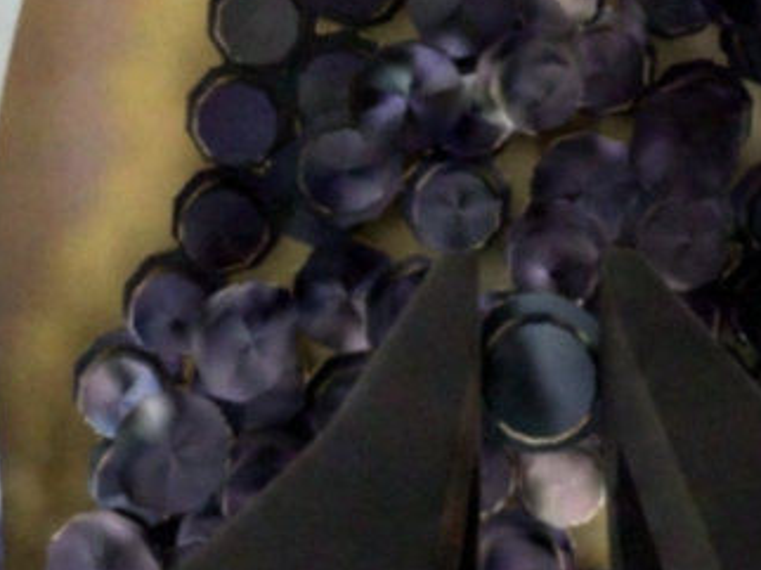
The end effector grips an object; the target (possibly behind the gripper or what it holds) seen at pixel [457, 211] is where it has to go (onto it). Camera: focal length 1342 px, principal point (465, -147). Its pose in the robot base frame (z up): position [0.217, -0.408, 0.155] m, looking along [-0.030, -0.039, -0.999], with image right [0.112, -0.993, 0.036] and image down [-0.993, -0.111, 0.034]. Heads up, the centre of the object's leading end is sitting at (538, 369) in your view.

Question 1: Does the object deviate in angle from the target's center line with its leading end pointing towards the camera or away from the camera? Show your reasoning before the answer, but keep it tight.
Leading end at (538, 369)
10 mm back along its center line: (543, 393)
If it were straight, that would be at (549, 422)
The difference has a component of 28.3 px towards the camera
At about 12.4 px/mm, that's 28.3 / 12.4 = 2.3 mm
Its tail end leans asin(2.3 / 10) = 13° that way, so its leading end points away from the camera
Answer: away
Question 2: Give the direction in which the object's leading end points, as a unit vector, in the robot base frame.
[-0.22, -0.07, -0.97]
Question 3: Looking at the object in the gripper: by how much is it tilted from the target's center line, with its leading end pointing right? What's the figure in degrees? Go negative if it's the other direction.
1
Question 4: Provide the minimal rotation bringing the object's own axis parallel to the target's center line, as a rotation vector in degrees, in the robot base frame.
[4, -13, 0]
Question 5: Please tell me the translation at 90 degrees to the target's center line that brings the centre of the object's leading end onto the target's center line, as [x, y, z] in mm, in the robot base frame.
[2.5, 6.3, 0.0]
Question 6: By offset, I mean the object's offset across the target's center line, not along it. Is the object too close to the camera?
No.
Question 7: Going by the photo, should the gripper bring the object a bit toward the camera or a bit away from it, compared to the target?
A bit toward the camera, 4.1 mm.
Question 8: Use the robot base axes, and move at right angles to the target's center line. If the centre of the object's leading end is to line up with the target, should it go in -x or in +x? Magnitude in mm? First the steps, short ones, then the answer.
Move right ≈ -5.4 mm, along [0.27, -0.96, 0.00]
Move away from the camera ≈ -4.1 mm, along [-0.96, -0.27, 0.00]
x: -5.4 × 0.27 + -4.1 × -0.96 = 2.5 mm
Answer: +x, 2.5 mm
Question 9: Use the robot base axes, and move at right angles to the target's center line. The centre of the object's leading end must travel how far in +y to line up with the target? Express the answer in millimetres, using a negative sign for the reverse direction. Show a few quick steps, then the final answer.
Move right ≈ -5.4 mm, along [0.27, -0.96, 0.00]
Move away from the camera ≈ -4.1 mm, along [-0.96, -0.27, 0.00]
y: -5.4 × -0.96 + -4.1 × -0.27 = 6.3 mm
Answer: 6.3
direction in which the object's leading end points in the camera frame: [0.01, 0.19, 0.98]
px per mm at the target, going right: 8.9
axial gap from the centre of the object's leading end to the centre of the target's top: 35.2 mm
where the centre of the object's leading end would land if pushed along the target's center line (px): (510, 239)
